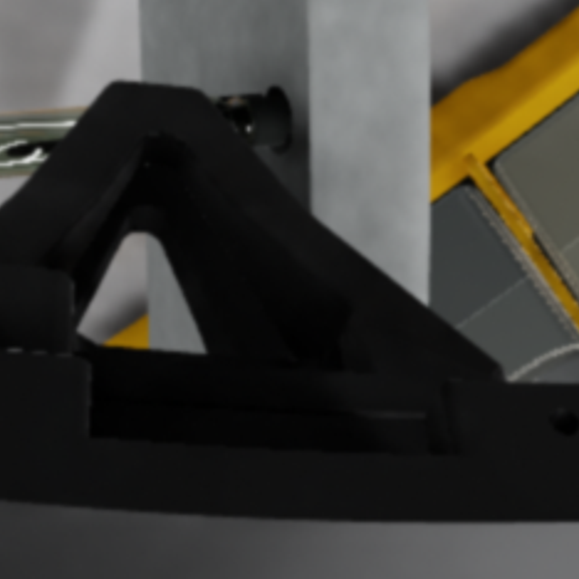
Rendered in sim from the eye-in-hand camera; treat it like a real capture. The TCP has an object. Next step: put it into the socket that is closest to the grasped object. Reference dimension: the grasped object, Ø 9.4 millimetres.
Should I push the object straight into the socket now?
No. Shift the object 2.4 mm away from the camera. Then slide it straight in.
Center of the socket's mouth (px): (277, 120)
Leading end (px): (280, 120)
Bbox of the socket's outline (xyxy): [262, 85, 292, 155]
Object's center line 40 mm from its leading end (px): (28, 143)
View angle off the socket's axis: 65°
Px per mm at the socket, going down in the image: 6.4
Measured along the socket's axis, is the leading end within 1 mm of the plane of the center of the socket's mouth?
Yes
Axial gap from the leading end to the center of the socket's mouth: 0.6 mm
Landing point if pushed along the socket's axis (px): (283, 119)
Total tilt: 1°
